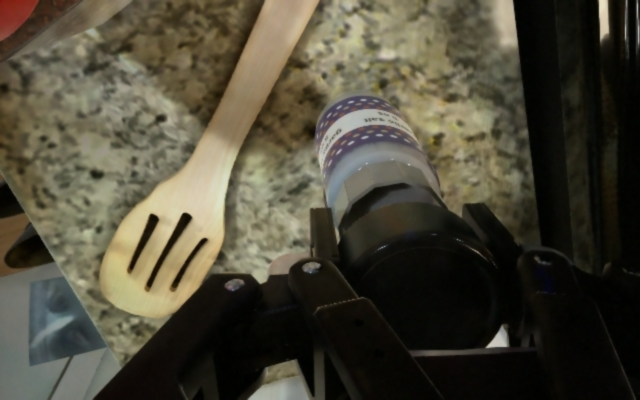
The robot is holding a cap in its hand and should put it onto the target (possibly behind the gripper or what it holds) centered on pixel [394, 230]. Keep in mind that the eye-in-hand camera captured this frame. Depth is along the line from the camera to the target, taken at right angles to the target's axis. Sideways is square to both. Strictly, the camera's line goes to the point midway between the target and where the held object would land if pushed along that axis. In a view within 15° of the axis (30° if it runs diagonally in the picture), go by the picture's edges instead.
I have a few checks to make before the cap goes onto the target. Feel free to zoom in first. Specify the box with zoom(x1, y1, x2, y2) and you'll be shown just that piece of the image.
zoom(270, 90, 550, 370)
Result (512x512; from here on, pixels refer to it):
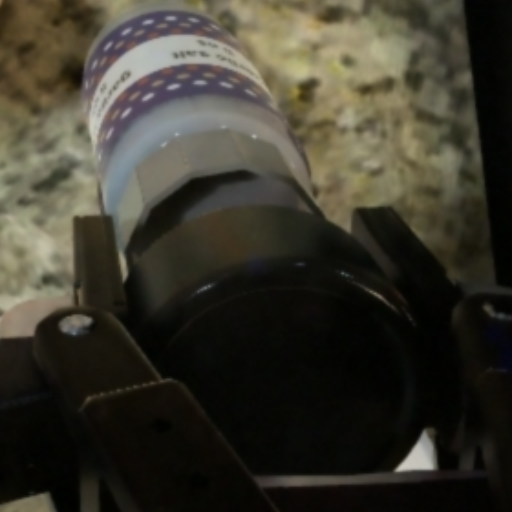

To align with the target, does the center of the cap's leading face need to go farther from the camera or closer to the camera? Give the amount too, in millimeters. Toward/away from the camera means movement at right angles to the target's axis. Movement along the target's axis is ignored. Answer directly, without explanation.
3 mm farther

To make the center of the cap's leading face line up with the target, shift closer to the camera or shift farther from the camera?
farther

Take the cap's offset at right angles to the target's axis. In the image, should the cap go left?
No

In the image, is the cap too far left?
Yes

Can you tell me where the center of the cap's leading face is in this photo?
(249, 327)

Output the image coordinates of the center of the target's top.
(227, 257)

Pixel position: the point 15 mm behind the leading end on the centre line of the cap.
(268, 379)

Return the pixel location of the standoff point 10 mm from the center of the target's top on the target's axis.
(237, 284)

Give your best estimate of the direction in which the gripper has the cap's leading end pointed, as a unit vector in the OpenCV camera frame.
[-0.04, -0.39, 0.92]

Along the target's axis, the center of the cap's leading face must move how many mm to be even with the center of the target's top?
28 mm

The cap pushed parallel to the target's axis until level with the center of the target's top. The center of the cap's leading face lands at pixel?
(219, 244)

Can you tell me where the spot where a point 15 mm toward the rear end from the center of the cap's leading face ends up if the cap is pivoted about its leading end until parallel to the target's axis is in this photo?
(269, 383)
